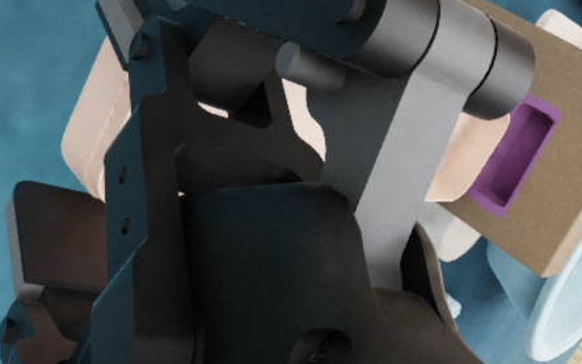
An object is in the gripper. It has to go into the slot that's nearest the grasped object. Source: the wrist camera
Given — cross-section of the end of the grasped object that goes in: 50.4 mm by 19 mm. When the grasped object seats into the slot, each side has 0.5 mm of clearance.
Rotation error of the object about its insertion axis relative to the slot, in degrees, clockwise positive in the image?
+4

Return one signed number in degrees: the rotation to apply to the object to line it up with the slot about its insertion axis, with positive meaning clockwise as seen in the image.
-4
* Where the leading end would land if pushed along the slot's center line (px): (502,152)

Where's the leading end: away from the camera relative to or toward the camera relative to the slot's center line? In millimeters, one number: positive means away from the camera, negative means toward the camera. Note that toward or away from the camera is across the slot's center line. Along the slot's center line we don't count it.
+5

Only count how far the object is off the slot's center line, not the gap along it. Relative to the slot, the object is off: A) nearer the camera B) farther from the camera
B

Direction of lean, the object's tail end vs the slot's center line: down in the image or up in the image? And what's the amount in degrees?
1 deg down
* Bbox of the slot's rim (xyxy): [472, 99, 555, 209]
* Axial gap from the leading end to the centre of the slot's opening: 32 mm
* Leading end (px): (474,147)

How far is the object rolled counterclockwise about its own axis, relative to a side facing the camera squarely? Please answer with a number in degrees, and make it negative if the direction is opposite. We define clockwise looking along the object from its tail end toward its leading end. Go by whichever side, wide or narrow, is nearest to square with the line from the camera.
-28
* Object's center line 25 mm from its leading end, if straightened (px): (449,143)
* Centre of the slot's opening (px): (512,154)
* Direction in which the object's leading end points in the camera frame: [0.55, 0.04, 0.83]
